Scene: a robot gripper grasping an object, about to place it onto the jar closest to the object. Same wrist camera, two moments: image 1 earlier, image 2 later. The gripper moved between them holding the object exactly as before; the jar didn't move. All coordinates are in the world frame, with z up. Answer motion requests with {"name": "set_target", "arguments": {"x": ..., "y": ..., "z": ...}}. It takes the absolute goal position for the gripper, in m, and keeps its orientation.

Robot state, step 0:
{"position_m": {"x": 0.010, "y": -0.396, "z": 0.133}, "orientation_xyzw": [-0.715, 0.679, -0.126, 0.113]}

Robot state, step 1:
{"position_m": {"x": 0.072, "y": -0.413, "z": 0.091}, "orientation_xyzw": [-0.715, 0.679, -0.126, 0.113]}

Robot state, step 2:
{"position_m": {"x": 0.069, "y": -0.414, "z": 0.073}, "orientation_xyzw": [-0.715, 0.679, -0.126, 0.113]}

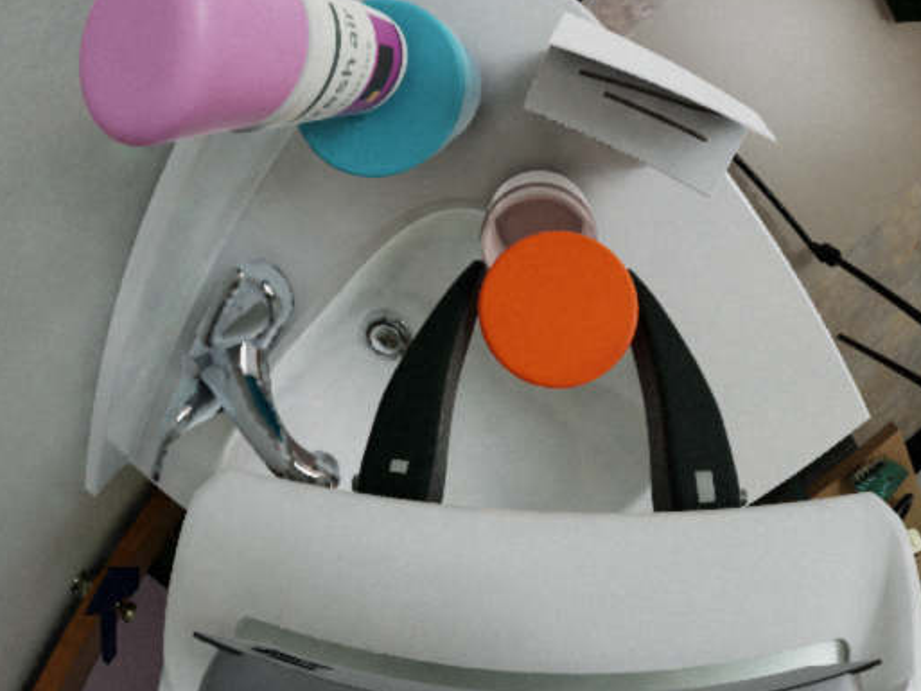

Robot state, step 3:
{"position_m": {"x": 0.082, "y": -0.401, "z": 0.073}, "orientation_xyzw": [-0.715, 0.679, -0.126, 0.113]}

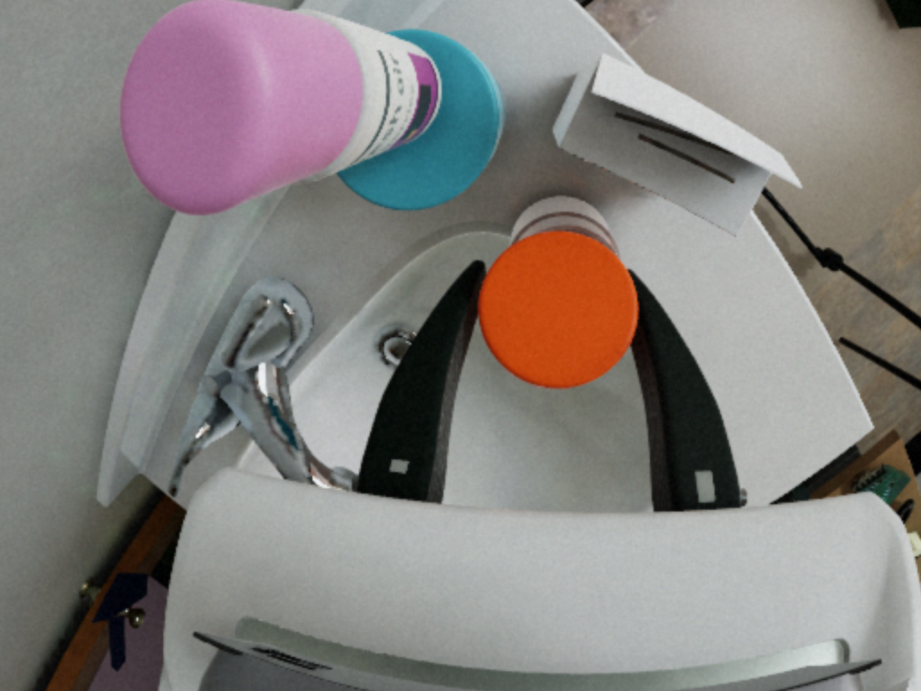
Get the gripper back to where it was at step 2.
{"name": "set_target", "arguments": {"x": 0.069, "y": -0.414, "z": 0.073}}
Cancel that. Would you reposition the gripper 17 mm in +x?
{"name": "set_target", "arguments": {"x": 0.099, "y": -0.401, "z": 0.073}}
